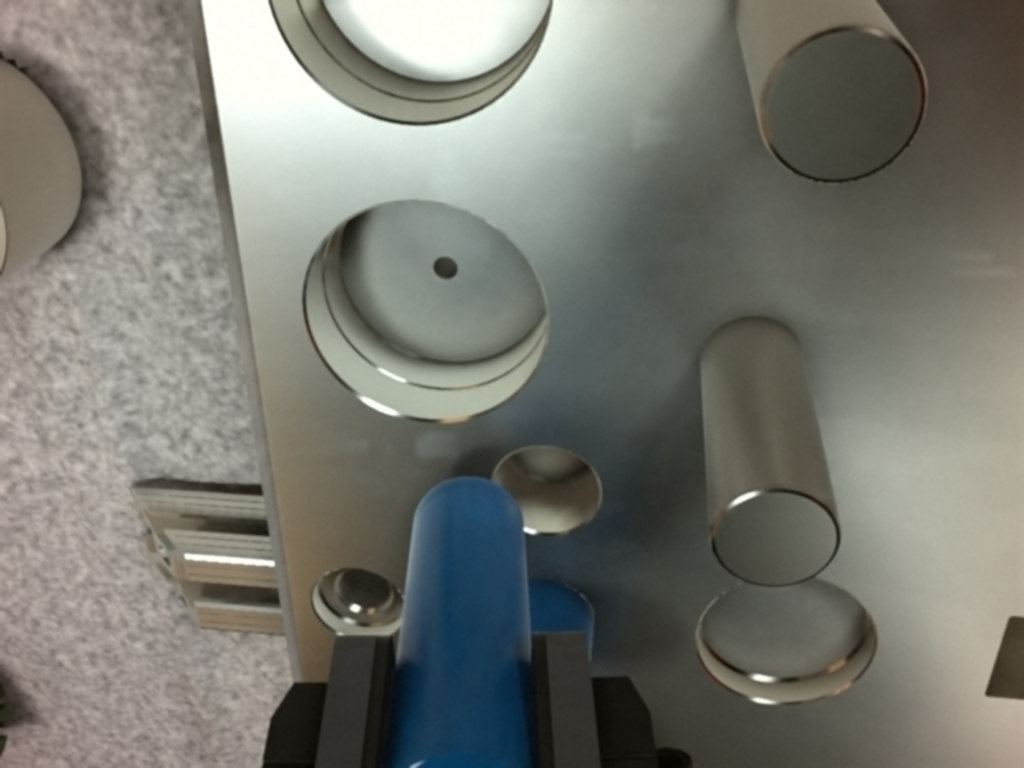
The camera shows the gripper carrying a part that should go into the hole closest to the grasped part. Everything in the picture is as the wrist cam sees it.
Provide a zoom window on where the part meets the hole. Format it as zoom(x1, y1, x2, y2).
zoom(260, 188, 840, 768)
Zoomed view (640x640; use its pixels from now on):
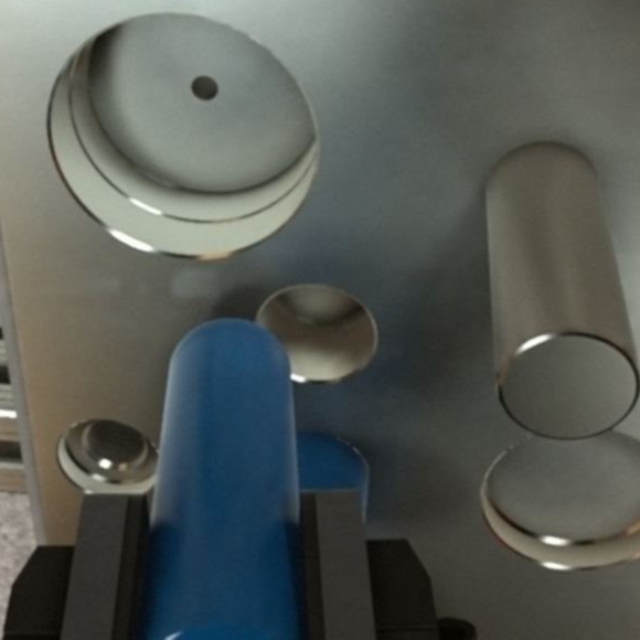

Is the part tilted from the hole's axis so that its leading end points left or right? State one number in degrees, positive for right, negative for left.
-7

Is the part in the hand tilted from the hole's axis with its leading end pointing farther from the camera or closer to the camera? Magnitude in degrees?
Farther, 10°

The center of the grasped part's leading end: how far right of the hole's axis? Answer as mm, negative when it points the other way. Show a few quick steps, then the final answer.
Leading end at (230, 369), hole at (315, 334)
Gap along the axis ≈ 10.5 mm
Pushed straight in, it lands at (241, 327)
Its miss has a component of 73.6 px left
Scale that way ≈ 6.38 px/mm
Offset = 73.6 / 6.38 = 11.5 mm
=> -11.5
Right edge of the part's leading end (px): (289, 378)
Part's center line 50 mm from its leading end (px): (223, 600)
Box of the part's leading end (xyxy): [169, 315, 291, 421]
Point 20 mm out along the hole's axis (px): (300, 419)
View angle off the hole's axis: 37°
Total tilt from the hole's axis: 12°
